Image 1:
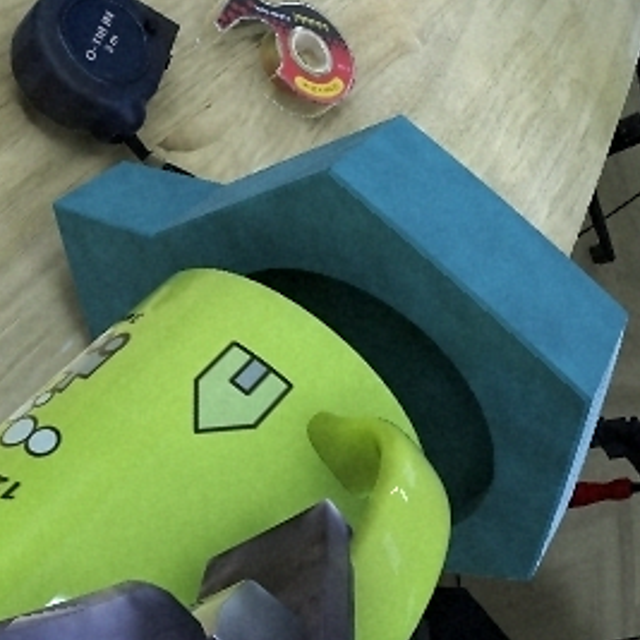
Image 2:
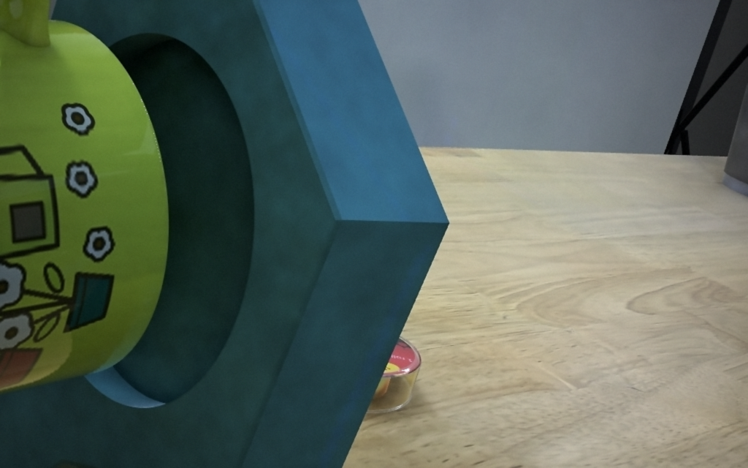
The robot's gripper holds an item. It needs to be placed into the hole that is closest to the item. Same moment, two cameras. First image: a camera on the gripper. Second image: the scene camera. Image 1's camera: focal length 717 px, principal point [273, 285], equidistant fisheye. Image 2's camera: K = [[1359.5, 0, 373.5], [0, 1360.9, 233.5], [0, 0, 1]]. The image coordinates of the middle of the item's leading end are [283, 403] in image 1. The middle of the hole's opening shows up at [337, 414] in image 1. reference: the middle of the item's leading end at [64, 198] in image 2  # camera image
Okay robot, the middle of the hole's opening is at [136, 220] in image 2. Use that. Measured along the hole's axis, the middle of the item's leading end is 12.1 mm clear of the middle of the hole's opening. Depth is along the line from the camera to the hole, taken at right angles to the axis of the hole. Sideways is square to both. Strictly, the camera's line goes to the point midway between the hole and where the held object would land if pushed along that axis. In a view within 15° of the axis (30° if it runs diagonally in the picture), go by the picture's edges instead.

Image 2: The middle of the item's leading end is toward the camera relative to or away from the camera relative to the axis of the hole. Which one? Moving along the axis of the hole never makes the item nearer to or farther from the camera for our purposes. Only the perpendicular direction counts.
away
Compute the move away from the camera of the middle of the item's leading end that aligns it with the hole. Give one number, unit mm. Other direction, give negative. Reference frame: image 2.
-12.4
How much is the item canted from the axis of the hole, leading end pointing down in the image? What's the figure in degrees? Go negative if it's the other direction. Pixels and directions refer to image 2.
-8
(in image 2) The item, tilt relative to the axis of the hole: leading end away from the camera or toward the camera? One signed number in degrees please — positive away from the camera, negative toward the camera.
1
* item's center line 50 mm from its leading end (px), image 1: [146, 550]
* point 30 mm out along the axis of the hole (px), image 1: [270, 491]
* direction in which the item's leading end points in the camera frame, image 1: [0.62, -0.59, 0.52]
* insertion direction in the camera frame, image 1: [0.59, -0.52, 0.63]
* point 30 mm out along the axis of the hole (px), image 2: [23, 217]
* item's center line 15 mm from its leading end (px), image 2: [9, 205]
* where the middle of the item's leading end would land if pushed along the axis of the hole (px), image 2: [107, 200]
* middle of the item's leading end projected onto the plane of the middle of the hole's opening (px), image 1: [310, 375]
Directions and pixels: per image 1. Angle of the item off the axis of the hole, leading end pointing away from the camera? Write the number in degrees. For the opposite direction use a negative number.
-8
